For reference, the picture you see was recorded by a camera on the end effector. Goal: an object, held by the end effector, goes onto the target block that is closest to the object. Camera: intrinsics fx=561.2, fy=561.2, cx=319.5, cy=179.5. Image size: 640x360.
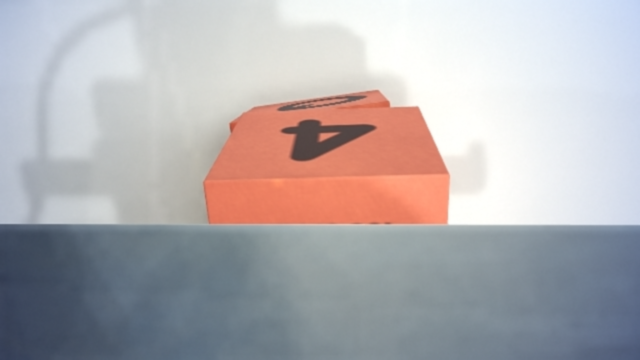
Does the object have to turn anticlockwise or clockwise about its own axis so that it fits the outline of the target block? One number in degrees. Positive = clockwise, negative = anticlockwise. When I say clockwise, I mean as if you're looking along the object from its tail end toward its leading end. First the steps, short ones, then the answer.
Across its leading end, its midline runs from (250, 191) to (417, 187)
Matched to the target block, that would run from (251, 199) to (416, 178)
So it's rolled about 6° clockwise
Answer: -6
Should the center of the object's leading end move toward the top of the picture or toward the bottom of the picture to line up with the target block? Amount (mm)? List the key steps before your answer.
Leading end at (333, 189), target block at (319, 189)
Gap along the axis ≈ 8.4 mm
Pushed straight on, it lands at (333, 182)
Its miss has a component of 6.9 px toward the top of the picture
Scale that way ≈ 3.12 px/mm
Offset = 6.9 / 3.12 = 2.2 mm
Answer: down, 2.2 mm
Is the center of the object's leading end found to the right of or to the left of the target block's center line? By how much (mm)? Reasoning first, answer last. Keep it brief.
Leading end at (333, 189), target block at (319, 189)
Gap along the axis ≈ 8.4 mm
Pushed straight on, it lands at (333, 182)
Its miss has a component of 13.8 px to the right
Scale that way ≈ 3.21 px/mm
Offset = 13.8 / 3.21 = 4.3 mm
Answer: right, 4.3 mm
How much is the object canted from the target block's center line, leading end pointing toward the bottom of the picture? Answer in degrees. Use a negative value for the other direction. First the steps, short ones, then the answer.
Leading end at (333, 189)
20 mm back along its center line: (332, 220)
If it were straight, that would be at (332, 207)
The difference has a component of 12.9 px toward the bottom of the picture
At about 3.66 px/mm, that's 12.9 / 3.66 = 3.5 mm
Its tail end leans asin(3.5 / 20) = 10° that way, so its leading end points toward the top of the picture
Answer: -10
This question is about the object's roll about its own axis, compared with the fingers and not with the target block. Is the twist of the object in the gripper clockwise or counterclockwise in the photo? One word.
counterclockwise
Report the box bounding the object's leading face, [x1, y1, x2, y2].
[242, 105, 419, 262]
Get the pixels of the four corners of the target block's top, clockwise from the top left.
(227, 122), (389, 99), (408, 254), (255, 273)
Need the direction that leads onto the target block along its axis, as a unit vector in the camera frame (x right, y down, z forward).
[0.04, -0.23, 0.97]
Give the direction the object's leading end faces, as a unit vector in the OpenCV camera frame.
[0.04, -0.39, 0.92]
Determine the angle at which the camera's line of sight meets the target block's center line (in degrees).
14 deg
